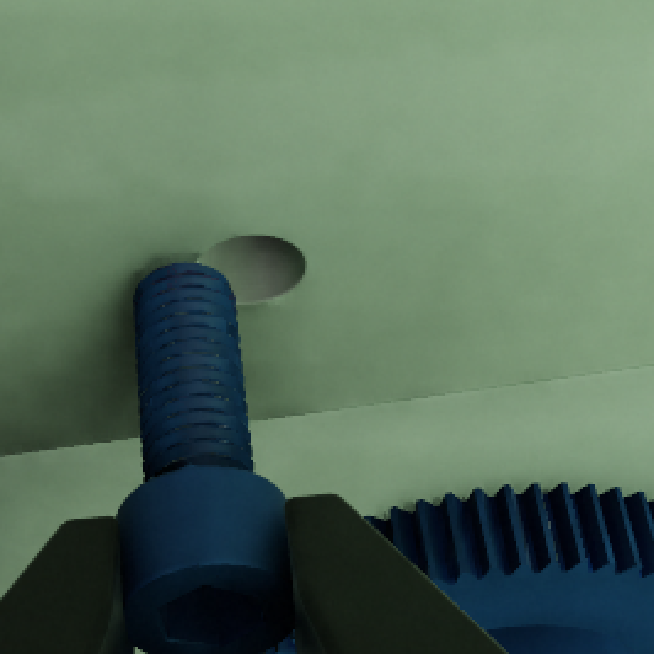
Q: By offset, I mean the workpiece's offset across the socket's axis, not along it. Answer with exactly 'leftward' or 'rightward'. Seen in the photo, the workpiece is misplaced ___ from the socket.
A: leftward
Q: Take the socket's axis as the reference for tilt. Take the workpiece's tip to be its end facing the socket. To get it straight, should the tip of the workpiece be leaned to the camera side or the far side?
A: Lean it 4.7° to the camera side.
